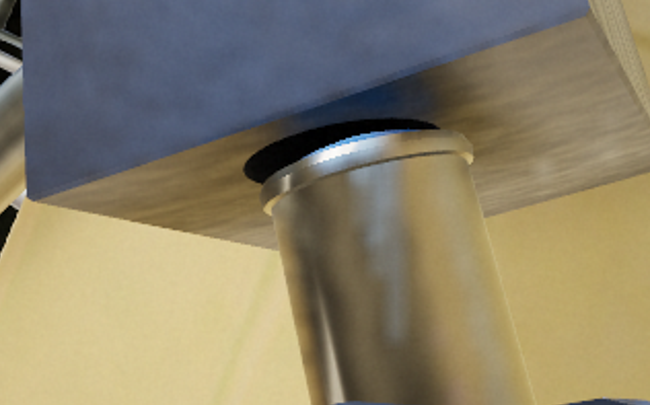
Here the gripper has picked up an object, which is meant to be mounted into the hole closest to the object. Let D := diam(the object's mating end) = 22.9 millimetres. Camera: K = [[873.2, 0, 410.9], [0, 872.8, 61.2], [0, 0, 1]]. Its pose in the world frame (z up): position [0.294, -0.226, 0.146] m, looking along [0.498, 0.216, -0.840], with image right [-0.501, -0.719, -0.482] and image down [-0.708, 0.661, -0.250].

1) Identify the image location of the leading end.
[359, 141]

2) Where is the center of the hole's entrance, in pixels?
[345, 155]

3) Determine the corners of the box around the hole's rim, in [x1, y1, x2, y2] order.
[243, 117, 443, 187]

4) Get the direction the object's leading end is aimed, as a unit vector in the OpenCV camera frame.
[-0.25, -0.92, 0.31]

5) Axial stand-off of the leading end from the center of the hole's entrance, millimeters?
2 mm

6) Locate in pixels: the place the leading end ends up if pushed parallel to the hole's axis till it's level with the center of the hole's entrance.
[356, 127]

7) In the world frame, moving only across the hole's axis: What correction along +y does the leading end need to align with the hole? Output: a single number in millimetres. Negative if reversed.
6

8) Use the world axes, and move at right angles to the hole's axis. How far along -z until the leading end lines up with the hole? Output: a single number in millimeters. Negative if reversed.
7

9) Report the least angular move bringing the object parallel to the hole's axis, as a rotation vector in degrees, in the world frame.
[2, 5, -1]

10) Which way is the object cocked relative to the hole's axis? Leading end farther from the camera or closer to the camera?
Closer

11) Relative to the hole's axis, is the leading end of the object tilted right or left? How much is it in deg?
3° left

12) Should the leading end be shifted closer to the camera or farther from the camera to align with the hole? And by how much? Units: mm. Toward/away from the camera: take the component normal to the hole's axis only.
9 mm farther

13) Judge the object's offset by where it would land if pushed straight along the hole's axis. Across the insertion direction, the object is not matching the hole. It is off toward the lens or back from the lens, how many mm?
Toward the lens, 9 mm.
